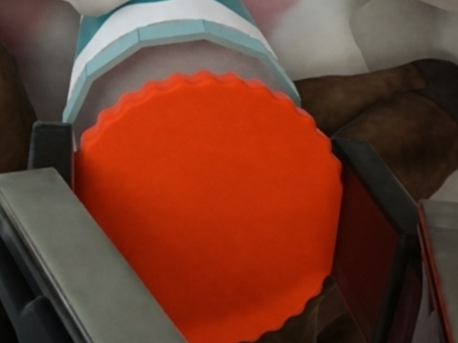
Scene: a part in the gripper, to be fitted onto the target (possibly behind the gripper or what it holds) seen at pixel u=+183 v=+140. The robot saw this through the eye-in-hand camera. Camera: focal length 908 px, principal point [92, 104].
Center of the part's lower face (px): [199, 206]
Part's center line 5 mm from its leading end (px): [203, 215]
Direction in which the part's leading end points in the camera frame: [-0.04, -0.23, 0.97]
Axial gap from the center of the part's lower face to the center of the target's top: 9.6 mm
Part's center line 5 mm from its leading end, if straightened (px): [202, 222]
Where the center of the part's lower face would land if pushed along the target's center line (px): [193, 176]

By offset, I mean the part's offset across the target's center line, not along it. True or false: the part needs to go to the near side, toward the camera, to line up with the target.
True

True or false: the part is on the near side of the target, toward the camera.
False

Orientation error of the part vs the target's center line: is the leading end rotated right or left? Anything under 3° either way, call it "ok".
Left

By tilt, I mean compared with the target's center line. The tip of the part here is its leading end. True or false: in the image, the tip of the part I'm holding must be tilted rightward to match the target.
True

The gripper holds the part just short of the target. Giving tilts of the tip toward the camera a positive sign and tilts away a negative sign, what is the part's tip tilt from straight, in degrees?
-16°
